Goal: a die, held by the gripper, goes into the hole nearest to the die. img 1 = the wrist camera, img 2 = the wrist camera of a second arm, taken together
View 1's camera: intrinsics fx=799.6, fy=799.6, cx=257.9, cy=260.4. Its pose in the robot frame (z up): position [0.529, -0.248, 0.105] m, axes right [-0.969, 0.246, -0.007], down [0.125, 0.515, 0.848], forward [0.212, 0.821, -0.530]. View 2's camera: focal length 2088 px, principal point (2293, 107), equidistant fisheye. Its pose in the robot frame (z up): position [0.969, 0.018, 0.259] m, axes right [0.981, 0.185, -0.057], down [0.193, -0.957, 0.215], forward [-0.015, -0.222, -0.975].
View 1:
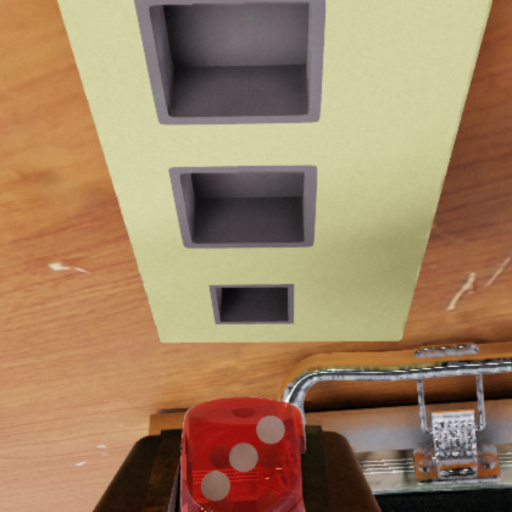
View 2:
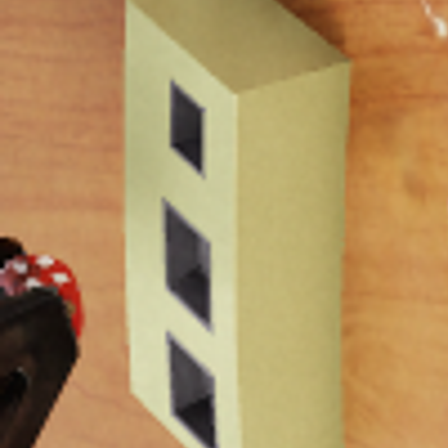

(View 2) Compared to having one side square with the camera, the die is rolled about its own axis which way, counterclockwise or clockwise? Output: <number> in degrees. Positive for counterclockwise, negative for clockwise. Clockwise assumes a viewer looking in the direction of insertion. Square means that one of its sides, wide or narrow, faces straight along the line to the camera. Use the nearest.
-34

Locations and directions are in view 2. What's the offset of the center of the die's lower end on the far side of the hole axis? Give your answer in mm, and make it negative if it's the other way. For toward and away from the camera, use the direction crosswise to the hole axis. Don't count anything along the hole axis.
-0.9

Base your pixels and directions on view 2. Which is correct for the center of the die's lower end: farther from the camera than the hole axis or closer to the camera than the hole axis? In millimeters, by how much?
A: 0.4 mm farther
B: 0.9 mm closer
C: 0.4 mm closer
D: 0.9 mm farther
B

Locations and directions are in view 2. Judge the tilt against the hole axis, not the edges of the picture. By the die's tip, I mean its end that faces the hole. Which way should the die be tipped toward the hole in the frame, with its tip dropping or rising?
rising

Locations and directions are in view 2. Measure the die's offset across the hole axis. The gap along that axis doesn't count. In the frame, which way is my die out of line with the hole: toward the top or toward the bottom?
top

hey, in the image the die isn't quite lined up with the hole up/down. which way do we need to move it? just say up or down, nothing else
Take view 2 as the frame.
down

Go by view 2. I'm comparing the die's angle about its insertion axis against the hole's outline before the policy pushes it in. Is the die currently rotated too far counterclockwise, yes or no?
No.

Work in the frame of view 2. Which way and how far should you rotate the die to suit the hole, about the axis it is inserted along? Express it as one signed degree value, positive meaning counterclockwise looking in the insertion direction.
+2°

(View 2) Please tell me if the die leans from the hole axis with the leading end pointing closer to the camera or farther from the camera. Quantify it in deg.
Farther, 3°
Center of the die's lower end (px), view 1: (244, 411)
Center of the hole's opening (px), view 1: (245, 209)
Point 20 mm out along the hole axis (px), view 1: (243, 322)
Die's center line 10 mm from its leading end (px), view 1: (244, 485)
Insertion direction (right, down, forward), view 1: [0.01, -0.85, 0.53]
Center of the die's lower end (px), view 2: (67, 302)
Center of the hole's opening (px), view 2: (187, 266)
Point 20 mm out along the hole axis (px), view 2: (115, 293)
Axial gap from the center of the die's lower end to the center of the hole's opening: 32.8 mm
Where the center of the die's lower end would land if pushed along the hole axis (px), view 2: (186, 257)
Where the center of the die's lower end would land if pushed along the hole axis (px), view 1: (247, 216)
